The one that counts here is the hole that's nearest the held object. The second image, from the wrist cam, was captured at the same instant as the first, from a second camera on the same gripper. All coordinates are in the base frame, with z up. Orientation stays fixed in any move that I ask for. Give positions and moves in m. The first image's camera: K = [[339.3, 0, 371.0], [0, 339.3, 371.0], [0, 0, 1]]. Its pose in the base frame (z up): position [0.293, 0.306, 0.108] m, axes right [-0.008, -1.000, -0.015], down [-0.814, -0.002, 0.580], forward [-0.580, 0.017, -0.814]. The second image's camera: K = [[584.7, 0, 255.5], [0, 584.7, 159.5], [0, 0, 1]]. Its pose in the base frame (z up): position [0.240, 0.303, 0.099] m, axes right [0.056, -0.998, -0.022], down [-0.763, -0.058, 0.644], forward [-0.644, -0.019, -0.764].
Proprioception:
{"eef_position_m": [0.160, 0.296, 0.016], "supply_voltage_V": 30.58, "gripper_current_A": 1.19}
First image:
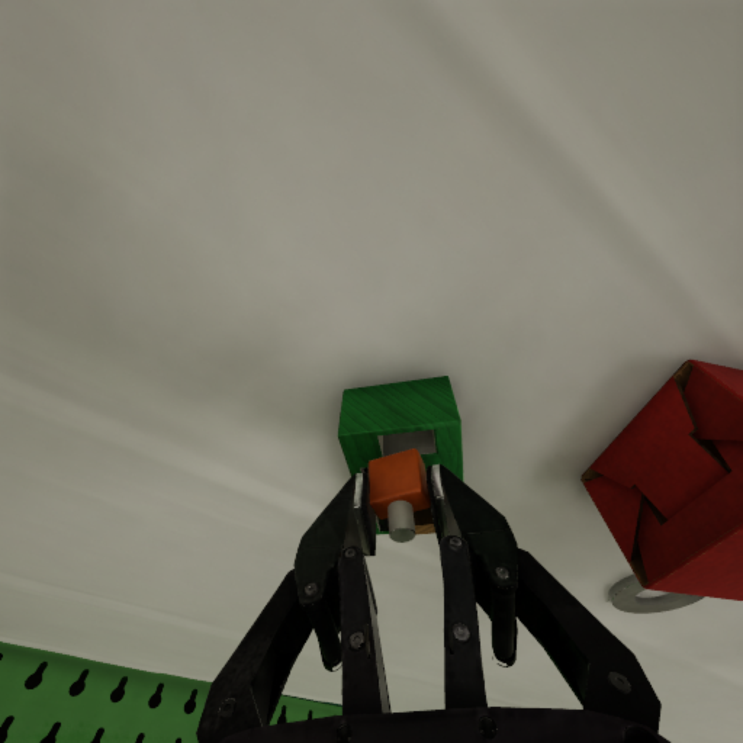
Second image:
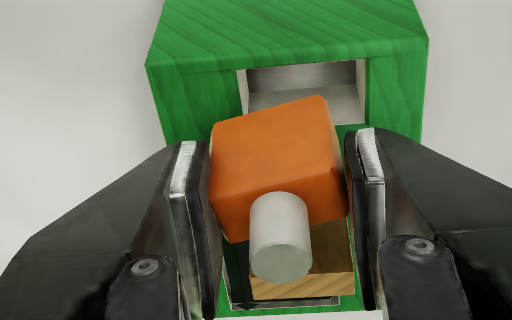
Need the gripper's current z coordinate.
0.016

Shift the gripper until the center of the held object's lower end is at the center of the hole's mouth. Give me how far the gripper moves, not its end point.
[0.004, -0.006, -0.006]

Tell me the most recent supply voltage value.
30.58 V
